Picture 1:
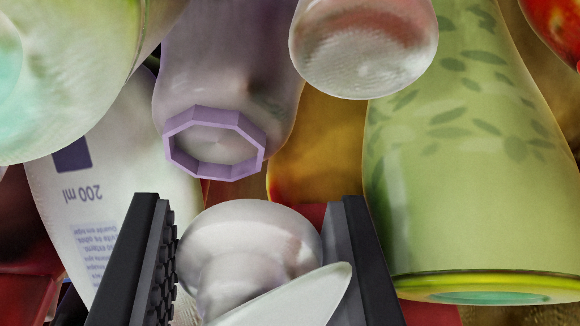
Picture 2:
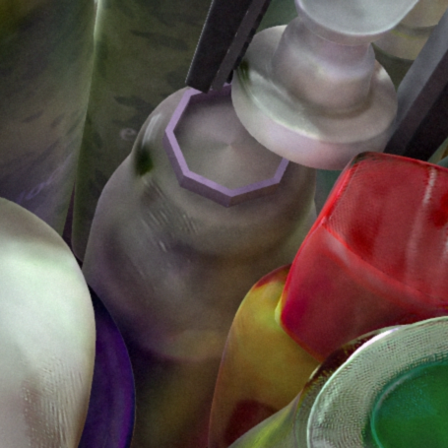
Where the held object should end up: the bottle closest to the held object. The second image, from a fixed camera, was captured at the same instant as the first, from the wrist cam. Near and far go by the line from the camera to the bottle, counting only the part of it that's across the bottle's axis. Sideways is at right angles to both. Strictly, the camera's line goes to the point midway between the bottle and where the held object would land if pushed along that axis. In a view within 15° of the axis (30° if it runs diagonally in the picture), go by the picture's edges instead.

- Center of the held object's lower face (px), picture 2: (310, 112)

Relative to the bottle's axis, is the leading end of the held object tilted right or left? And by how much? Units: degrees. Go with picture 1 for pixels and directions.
Right, 2°

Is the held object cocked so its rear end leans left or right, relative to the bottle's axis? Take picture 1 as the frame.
Left
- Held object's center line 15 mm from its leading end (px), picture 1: (247, 306)
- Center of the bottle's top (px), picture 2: (231, 135)
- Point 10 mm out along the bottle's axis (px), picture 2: (240, 112)
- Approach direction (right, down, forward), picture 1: [0.04, -0.82, 0.57]
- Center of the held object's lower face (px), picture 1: (253, 248)
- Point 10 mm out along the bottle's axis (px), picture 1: (207, 188)

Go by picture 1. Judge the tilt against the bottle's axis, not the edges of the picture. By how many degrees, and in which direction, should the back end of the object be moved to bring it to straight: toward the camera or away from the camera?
20°, away from the camera

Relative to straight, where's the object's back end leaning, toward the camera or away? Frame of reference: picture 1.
It's leaning toward the camera.
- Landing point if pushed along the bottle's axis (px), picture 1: (261, 163)
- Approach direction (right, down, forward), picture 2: [-0.14, 0.41, 0.90]
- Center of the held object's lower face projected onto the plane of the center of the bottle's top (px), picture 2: (285, 167)
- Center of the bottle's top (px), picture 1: (213, 153)
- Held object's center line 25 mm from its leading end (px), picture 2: (352, 9)

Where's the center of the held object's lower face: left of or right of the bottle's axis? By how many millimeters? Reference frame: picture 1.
Right, 12 mm

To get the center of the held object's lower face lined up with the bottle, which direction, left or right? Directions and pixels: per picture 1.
Left
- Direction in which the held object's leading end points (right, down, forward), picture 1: [0.01, -0.58, 0.82]

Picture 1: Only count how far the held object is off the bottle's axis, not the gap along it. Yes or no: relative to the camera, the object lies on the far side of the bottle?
Yes

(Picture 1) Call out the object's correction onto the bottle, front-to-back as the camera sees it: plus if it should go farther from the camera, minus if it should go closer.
-1 mm
